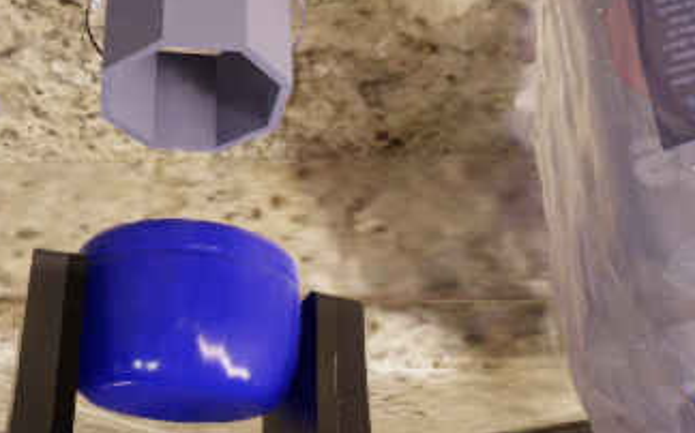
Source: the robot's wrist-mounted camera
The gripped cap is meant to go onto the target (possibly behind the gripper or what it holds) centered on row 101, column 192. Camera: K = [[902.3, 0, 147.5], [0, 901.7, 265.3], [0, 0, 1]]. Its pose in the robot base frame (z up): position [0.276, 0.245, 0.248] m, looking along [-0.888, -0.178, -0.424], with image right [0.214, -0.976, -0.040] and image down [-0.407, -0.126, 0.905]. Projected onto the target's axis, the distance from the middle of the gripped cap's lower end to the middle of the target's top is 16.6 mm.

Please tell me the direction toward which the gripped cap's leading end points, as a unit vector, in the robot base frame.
[0.08, -0.02, -1.00]
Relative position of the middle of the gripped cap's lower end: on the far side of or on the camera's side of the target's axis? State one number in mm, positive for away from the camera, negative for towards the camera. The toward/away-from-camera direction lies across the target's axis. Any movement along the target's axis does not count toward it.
14.9
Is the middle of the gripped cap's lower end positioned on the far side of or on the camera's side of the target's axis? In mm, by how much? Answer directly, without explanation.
Far side, 14.9 mm
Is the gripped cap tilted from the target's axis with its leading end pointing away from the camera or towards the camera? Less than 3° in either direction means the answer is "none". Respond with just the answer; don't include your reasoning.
Towards
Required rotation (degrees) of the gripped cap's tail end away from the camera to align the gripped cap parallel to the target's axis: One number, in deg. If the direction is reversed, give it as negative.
-4
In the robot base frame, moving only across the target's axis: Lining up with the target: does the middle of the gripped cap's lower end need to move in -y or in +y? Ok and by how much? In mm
+y, 3.3 mm
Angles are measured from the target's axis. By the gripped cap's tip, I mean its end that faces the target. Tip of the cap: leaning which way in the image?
Right
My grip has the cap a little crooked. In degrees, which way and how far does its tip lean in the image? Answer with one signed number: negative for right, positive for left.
-2°
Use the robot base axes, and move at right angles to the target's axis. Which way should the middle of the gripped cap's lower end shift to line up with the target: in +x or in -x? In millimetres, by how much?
+x, 14.5 mm
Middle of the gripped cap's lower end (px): (186, 261)
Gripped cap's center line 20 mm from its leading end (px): (177, 401)
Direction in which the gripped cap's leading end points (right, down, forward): [0.08, -0.93, 0.36]
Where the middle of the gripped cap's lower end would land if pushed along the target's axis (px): (188, 160)
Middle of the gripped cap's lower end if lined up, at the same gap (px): (190, 210)
